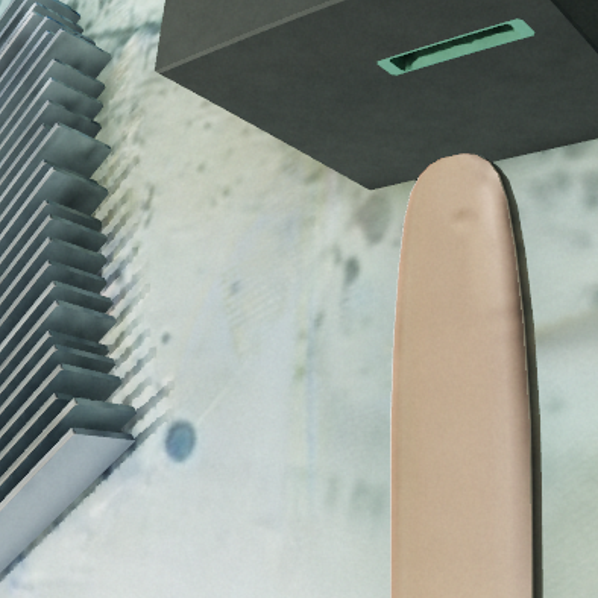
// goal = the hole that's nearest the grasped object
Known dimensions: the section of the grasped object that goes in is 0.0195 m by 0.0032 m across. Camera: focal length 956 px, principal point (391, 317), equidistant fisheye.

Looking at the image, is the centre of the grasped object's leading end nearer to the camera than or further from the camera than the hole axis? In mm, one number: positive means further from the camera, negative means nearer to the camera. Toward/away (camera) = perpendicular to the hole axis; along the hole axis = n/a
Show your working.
Leading end at (457, 159), hole at (453, 48)
Gap along the axis ≈ 17.0 mm
Pushed straight in, it lands at (457, 56)
Its miss has a component of 8.0 px further from the camera
Scale that way ≈ 3.41 px/mm
Offset = 8.0 / 3.41 = 2.3 mm
=> 2.3
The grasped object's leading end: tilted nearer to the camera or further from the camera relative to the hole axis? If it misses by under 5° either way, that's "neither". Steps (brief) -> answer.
If it were straight, the grasped object would be seen about 66° from end-on
It's seen about 68° from end-on
Its back end leans 68 - 66 = 2° further from the camera, so its leading end points nearer to the camera
=> neither
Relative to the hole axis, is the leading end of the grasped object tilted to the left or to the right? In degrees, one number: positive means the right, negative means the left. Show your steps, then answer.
Leading end at (457, 159)
50 mm back along its center line: (465, 518)
If it were straight, that would be at (454, 517)
The difference has a component of 10.7 px to the right
At about 7.67 px/mm, that's 10.7 / 7.67 = 1.4 mm
Its back end leans asin(1.4 / 50) = 2° that way, so its leading end points to the left
=> -2
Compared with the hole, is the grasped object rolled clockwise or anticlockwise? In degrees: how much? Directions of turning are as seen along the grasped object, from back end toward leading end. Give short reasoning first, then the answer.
Across its leading end, its midline runs from (426, 166) to (490, 152)
Matched to the hole, that would run from (426, 166) to (490, 151)
So it's rolled about 2° clockwise
=> 2° clockwise
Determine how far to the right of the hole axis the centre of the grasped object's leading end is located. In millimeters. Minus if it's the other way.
0.6
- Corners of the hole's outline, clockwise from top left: (387, 59), (508, 22), (522, 36), (403, 71)
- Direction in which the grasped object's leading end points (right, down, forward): [-0.01, -0.98, 0.21]
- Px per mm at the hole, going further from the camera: 3.5
